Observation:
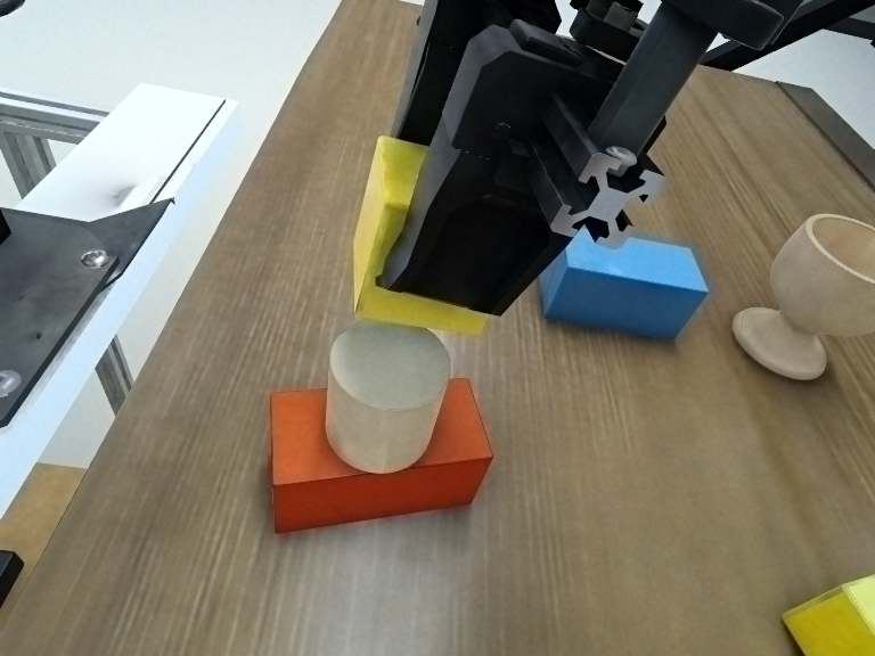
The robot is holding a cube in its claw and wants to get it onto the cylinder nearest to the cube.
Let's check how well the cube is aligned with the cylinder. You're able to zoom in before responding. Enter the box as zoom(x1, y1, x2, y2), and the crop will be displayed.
zoom(240, 160, 510, 430)
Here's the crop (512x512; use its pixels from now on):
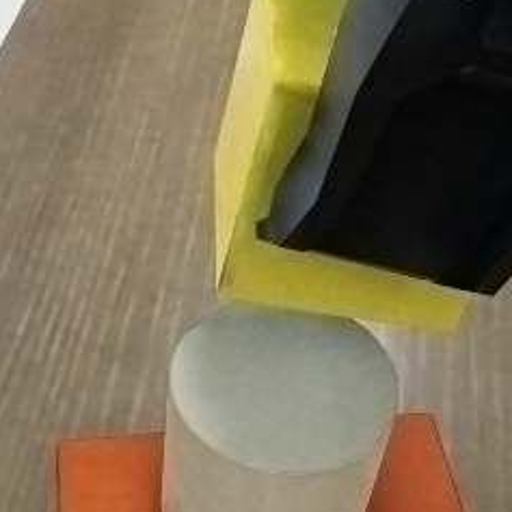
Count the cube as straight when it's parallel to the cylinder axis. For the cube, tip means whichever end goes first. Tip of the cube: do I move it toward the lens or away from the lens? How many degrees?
Away from the lens, 6°
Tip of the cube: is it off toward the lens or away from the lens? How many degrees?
Toward the lens, 6°
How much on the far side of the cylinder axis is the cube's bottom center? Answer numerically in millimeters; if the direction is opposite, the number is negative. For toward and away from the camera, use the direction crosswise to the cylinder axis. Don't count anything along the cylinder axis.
+11.5
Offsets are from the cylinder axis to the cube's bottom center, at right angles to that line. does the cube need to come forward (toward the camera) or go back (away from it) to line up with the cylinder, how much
forward, 11.5 mm
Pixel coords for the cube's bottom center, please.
(328, 240)
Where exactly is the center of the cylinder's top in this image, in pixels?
(286, 377)
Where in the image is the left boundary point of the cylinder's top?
(171, 355)
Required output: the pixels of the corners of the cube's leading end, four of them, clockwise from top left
(213, 154), (419, 191), (455, 336), (215, 302)
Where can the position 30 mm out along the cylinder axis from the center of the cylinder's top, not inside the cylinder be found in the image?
(319, 202)
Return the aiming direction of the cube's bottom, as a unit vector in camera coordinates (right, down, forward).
[-0.29, 0.72, 0.63]
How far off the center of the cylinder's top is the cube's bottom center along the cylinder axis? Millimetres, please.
14.3 mm
